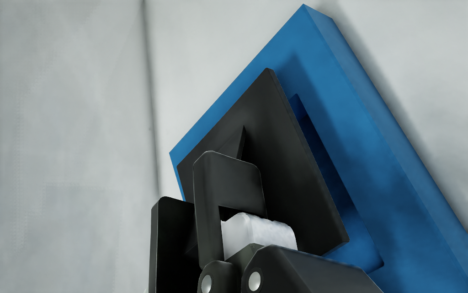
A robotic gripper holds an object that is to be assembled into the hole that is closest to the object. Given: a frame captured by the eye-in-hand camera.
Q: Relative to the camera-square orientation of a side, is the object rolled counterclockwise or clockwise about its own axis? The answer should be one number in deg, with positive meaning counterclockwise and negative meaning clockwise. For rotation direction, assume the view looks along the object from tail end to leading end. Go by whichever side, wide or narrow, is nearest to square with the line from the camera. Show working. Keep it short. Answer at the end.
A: Across its leading end, its midline runs from (224, 123) to (279, 285)
Square to the camera, that would run from (256, 105) to (242, 289)
So it's rolled about 33° counterclockwise
Answer: 33

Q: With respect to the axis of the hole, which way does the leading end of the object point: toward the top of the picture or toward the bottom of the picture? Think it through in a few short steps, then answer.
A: Leading end at (249, 195)
20 mm back along its center line: (205, 192)
If it were straight, that would be at (207, 193)
The difference has a component of 1.8 px toward the top of the picture
At about 2.96 px/mm, that's 1.8 / 2.96 = 0.6 mm
Its tail end leans asin(0.6 / 20) = 2° that way, so its leading end points toward the bottom of the picture
Answer: Down

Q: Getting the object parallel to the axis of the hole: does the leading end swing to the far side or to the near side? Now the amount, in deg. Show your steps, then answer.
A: Leading end at (249, 195)
20 mm back along its center line: (205, 192)
If it were straight, that would be at (207, 193)
The difference has a component of 1.7 px to the far side
At about 1.83 px/mm, that's 1.7 / 1.83 = 0.9 mm
Its tail end leans asin(0.9 / 20) = 3° that way, so its leading end points to the near side
Answer: 3° to the far side
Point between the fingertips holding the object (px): (204, 185)
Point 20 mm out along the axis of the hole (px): (234, 216)
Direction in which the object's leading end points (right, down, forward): [0.77, 0.13, 0.62]

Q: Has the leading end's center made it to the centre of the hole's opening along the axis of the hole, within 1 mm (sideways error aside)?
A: No
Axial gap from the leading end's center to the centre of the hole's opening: 12.5 mm
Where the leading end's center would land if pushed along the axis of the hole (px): (272, 196)
